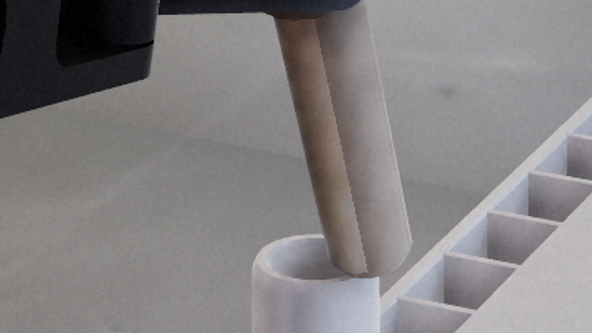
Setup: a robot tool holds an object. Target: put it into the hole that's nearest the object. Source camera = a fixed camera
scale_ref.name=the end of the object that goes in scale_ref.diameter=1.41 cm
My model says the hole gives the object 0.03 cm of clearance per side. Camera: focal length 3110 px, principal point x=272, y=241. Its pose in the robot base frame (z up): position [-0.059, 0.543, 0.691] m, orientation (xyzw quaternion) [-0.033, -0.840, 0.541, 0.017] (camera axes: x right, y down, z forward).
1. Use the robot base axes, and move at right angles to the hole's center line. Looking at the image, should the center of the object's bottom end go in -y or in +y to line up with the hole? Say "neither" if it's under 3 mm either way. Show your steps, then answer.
Move right ≈ -8.7 mm, along [-1.00, 0.10, 0.00]
Move away from the camera ≈ 5.7 mm, along [-0.10, -1.00, 0.00]
y: -8.7 × 0.1 + 5.7 × -1.0 = -6.6 mm
Final answer: -y

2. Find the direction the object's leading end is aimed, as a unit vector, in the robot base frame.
[-0.19, -0.11, -0.98]

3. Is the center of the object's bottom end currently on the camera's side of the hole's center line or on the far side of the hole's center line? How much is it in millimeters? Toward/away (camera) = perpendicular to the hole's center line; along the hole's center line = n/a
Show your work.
Leading end at x=371, y=261, hole at x=315, y=258
Gap along the axis ≈ 2.1 mm
Pushed straight in, it lands at x=370, y=274
Its miss has a component of 15.3 px towards the camera
Scale that way ≈ 2.67 px/mm
Offset = 15.3 / 2.67 = 5.7 mm
Final answer: 5.7 mm to the camera's side

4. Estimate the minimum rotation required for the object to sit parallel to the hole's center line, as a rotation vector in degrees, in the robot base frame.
[6, -11, 0]

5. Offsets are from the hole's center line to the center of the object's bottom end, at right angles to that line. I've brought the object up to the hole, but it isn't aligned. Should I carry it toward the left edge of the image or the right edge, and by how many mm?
The left edge, 8.7 mm

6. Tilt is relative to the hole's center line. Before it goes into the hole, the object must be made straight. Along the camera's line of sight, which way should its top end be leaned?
Away from the camera

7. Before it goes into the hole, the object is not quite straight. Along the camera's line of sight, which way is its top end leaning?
Toward the camera

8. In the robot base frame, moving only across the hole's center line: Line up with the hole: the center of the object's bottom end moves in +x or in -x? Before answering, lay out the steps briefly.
Move right ≈ -8.7 mm, along [-1.00, 0.10, 0.00]
Move away from the camera ≈ 5.7 mm, along [-0.10, -1.00, 0.00]
x: -8.7 × -1.0 + 5.7 × -0.1 = 8.1 mm
Final answer: +x

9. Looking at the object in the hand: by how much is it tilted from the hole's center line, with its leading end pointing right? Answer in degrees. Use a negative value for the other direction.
10
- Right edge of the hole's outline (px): x=363, y=258
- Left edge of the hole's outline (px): x=267, y=258
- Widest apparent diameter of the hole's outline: 96 px
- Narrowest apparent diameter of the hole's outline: 40 px
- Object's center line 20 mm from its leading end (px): x=348, y=153
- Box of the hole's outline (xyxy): [267, 238, 363, 279]
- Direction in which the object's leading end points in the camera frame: [0.19, 0.84, 0.52]
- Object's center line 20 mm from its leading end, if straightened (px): x=371, y=144
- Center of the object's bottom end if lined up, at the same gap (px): x=315, y=246
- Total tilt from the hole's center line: 13°
